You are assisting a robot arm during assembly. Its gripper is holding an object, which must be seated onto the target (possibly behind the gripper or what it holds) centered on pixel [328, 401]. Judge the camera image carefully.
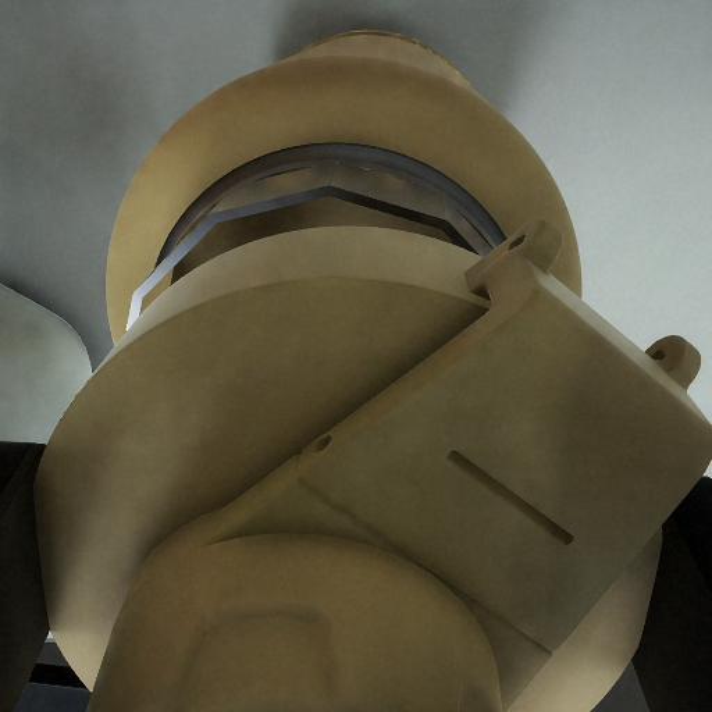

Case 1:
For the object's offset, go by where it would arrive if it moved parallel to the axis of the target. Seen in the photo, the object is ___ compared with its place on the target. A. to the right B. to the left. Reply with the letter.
A
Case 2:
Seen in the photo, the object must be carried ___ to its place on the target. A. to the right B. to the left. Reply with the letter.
B
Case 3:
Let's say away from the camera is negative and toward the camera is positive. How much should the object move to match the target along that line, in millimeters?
+4 mm
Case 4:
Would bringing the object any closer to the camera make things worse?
No
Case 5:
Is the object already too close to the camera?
No
